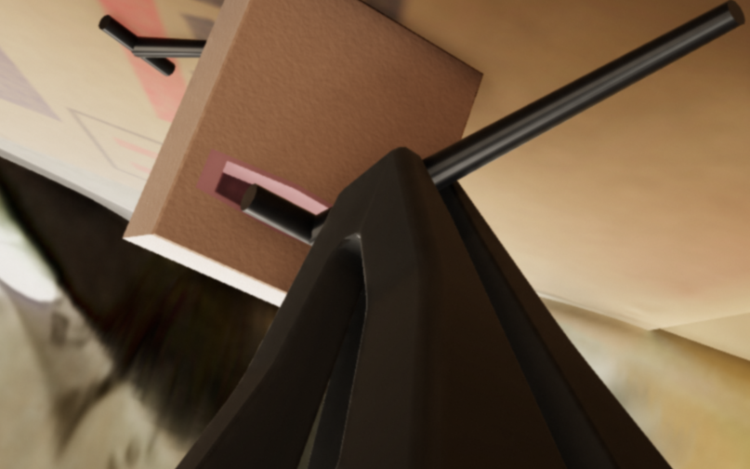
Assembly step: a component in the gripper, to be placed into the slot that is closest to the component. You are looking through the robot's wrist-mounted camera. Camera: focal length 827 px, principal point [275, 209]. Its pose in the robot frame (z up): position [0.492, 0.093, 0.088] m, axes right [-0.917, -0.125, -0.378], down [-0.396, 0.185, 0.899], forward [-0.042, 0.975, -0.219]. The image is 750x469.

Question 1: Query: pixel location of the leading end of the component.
[312, 238]
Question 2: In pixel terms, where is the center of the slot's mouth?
[287, 208]
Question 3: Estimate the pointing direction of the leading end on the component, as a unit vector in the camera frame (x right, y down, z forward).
[-0.53, 0.33, 0.78]
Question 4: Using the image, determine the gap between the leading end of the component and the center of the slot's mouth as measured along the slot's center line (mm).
25.4
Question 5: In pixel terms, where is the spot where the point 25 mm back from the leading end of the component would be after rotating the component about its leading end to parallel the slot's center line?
[390, 232]
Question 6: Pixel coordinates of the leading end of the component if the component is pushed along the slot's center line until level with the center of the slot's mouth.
[255, 242]
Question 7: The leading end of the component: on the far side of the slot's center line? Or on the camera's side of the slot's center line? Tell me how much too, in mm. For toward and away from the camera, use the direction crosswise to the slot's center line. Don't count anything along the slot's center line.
7.5 mm to the camera's side
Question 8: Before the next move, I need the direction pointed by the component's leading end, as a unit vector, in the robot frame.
[0.32, 0.89, 0.32]
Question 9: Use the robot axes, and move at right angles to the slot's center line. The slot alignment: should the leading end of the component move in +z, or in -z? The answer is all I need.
-z
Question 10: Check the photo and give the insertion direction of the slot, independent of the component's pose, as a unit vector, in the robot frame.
[0.29, 0.96, 0.00]
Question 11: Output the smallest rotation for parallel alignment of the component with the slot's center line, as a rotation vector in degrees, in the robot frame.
[-18, 6, 3]
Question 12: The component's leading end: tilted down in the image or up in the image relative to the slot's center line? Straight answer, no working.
down
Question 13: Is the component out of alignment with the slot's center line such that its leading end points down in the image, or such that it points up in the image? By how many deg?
15° down
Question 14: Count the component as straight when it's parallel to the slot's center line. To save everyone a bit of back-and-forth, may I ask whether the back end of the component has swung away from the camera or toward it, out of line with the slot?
Away
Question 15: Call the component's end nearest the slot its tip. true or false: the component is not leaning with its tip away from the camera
true
